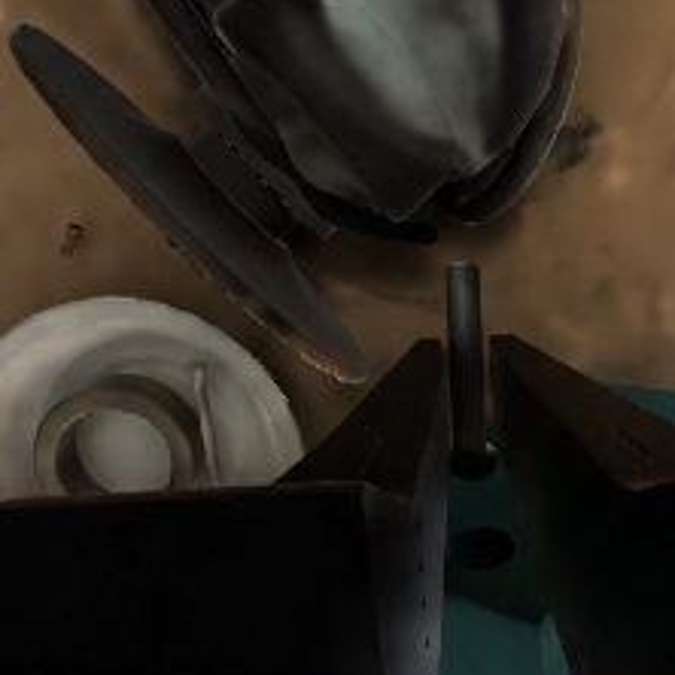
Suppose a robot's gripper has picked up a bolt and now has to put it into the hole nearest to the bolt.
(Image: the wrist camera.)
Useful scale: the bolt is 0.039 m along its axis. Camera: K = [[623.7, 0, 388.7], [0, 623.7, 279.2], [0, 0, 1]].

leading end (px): (471, 473)
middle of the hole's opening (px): (480, 547)
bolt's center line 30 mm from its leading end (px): (464, 315)
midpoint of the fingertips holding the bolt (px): (460, 365)
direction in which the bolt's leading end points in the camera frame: [0.06, 0.98, 0.20]
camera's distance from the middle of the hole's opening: 12.8 cm
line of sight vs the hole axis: 56°
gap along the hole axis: 14.7 mm
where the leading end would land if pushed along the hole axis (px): (479, 546)

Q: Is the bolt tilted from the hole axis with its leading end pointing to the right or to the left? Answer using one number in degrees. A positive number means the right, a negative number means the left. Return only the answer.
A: -4
